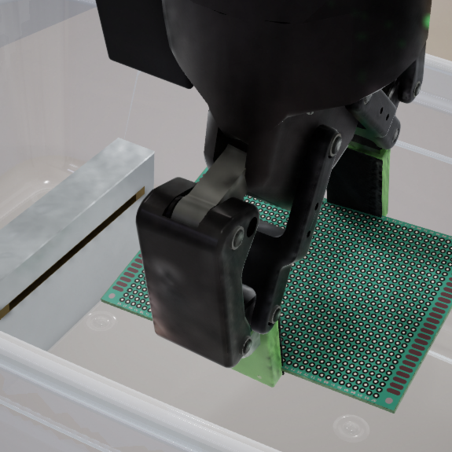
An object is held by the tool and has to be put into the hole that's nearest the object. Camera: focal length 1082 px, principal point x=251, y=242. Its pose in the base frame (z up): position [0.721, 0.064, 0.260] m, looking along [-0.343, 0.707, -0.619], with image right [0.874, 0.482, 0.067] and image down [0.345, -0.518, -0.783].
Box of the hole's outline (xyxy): [8, 193, 136, 310]
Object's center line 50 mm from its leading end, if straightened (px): x=268, y=273
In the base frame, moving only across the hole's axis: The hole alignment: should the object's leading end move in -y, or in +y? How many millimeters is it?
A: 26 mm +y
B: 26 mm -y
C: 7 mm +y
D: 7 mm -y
B
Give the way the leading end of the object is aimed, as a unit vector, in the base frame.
[-1.00, 0.03, -0.09]
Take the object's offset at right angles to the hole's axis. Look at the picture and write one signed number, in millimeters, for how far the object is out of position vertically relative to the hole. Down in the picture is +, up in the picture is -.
-19 mm
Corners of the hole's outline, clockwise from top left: x=8, y=303, x=136, y=193, x=136, y=200, x=9, y=310
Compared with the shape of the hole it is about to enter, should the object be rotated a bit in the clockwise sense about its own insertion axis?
Yes
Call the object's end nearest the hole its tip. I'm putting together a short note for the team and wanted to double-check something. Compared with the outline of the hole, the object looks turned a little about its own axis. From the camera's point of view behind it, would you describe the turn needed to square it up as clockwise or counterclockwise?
Clockwise
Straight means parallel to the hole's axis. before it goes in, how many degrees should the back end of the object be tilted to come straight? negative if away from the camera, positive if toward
-4.9°
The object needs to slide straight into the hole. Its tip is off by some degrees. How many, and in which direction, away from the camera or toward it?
4.9 degrees, away from the camera.
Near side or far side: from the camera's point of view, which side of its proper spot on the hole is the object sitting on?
Far side
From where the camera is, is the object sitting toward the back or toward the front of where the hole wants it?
back
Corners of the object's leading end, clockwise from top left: x=209, y=163, x=209, y=166, x=101, y=301, x=100, y=298
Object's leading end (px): x=157, y=228
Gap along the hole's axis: 21 mm
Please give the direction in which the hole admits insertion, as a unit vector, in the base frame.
[-1.00, 0.00, 0.00]
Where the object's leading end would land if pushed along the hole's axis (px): x=114, y=211
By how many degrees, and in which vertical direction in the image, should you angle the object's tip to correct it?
2.7° up
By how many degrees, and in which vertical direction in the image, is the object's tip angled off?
2.7° down
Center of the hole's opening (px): x=77, y=248
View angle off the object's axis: 60.3 deg
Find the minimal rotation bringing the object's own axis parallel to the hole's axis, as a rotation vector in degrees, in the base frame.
[0, 5, 2]
